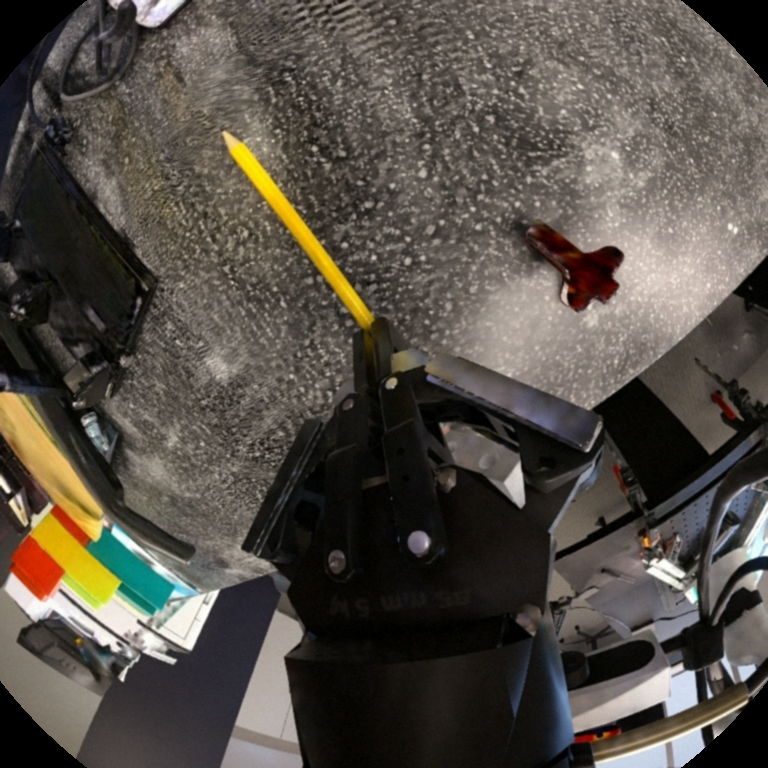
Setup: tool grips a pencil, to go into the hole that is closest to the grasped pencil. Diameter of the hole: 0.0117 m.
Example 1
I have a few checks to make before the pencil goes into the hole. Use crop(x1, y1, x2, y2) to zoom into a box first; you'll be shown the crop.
crop(400, 400, 500, 500)
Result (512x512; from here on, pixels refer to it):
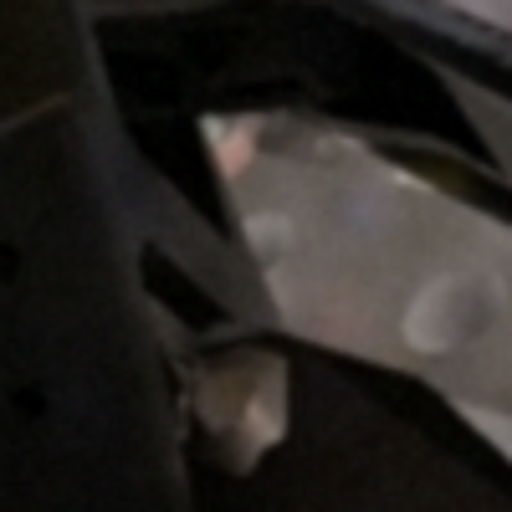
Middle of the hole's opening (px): [248, 249]
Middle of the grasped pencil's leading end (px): [229, 157]
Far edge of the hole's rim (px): [233, 227]
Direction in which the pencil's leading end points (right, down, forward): [0.54, 0.70, 0.47]
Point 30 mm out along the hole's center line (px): [116, 66]
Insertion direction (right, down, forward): [0.57, 0.76, 0.32]
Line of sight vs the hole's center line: 55.7°
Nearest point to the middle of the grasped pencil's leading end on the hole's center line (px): [190, 168]
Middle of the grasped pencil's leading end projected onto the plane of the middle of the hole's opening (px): [287, 239]
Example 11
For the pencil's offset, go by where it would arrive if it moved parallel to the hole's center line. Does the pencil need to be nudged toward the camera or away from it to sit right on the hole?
Away from it
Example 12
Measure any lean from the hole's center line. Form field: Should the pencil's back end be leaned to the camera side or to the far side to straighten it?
The back end should be leaned 9.1° to the far side.
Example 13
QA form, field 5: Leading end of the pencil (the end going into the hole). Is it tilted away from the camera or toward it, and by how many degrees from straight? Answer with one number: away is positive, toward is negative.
9.1°
